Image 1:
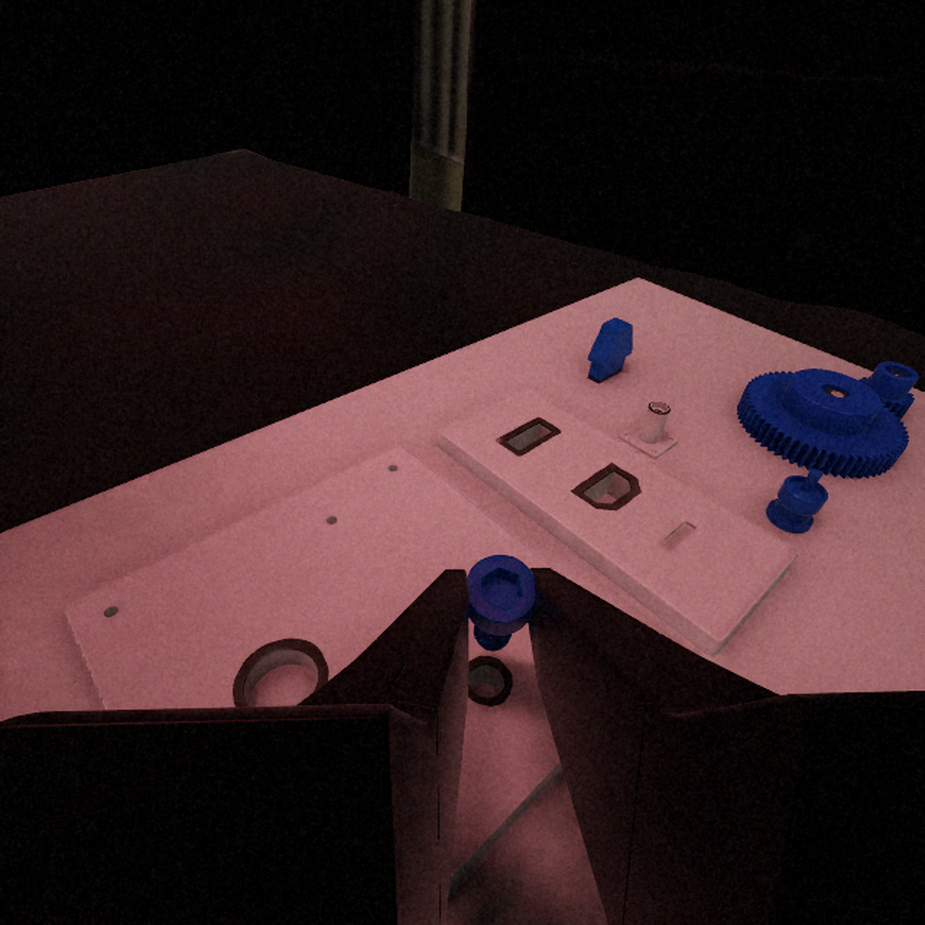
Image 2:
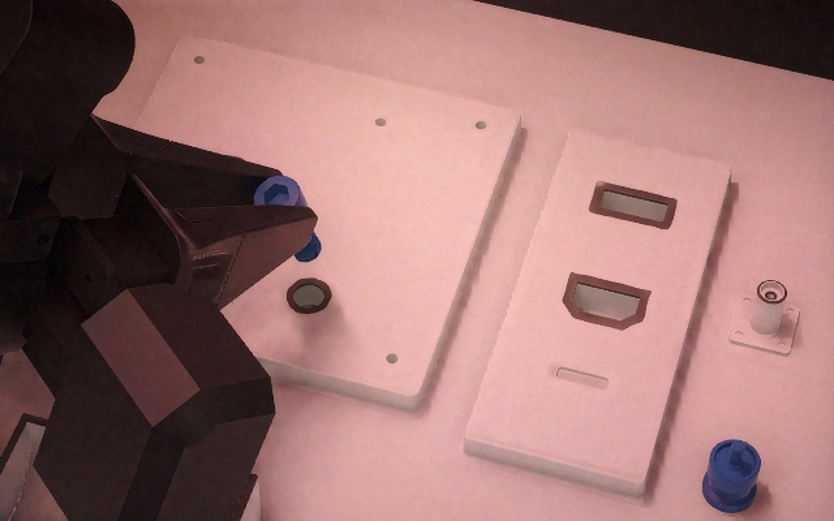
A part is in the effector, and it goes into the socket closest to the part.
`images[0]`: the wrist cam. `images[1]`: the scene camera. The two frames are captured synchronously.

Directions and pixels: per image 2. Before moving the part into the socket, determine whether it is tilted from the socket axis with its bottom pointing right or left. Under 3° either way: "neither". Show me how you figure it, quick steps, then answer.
Bottom at (307, 249)
20 mm back along its center line: (285, 211)
If it were straight, that would be at (305, 203)
The difference has a component of 20.4 px left
At about 3.75 px/mm, that's 20.4 / 3.75 = 5.4 mm
Its top leans asin(5.4 / 20) = 16° that way, so its bottom points right
Final answer: Right
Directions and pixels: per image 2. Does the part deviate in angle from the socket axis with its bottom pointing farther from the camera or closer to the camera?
Farther
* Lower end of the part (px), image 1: (492, 632)
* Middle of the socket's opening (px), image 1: (486, 680)
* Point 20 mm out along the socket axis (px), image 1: (494, 634)
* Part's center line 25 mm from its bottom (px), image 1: (500, 593)
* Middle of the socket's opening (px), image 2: (308, 295)
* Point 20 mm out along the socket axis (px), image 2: (306, 251)
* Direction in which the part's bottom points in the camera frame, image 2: [0.25, 0.50, 0.83]
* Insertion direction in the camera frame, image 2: [-0.01, 0.62, 0.79]
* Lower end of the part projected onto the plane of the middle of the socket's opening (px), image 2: (309, 293)
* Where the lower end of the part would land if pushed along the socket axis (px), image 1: (484, 677)
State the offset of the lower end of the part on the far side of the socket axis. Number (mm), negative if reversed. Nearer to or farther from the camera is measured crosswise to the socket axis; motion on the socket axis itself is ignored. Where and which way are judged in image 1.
0.5
